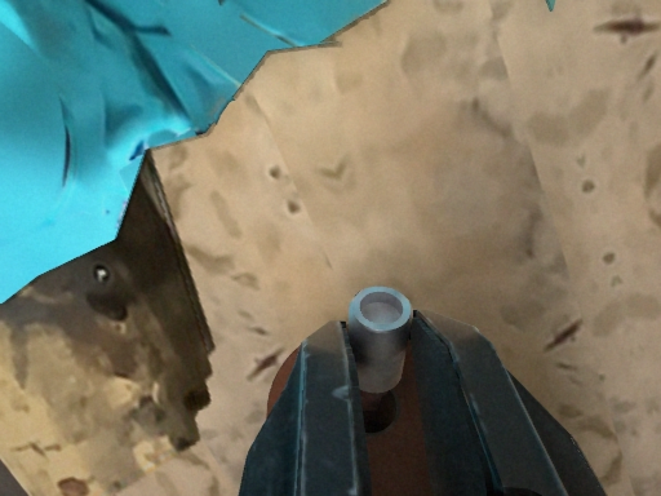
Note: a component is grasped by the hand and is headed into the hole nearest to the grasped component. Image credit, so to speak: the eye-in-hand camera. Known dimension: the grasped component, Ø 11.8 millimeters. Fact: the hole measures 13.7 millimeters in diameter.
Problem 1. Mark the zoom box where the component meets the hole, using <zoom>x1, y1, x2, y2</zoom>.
<zoom>250, 206, 540, 496</zoom>
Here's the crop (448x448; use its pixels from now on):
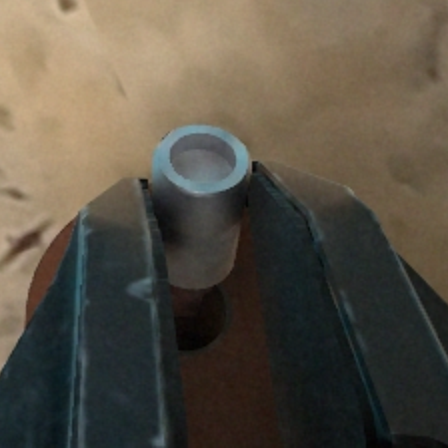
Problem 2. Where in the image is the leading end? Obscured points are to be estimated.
[183, 314]
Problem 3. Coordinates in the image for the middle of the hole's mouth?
[183, 309]
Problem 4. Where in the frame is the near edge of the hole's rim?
[178, 350]
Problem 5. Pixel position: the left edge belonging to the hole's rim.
[140, 303]
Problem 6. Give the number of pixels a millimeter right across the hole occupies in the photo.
6.4
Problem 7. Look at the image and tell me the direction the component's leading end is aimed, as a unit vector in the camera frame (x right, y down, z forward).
[-0.02, 0.74, 0.67]
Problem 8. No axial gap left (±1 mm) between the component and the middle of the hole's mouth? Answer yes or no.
No
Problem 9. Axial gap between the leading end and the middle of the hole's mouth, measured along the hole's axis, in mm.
6.3 mm
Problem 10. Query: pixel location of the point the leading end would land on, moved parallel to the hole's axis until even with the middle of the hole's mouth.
[181, 333]
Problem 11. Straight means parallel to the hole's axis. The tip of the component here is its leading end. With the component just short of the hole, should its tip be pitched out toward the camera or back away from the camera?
Back away from the camera
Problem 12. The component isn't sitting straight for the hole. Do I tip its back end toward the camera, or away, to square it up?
Toward
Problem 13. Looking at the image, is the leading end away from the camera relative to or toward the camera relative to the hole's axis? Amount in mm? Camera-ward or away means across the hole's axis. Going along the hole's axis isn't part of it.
Toward, 4.1 mm
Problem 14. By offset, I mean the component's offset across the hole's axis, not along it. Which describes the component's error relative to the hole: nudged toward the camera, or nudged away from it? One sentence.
It's nudged toward the camera.
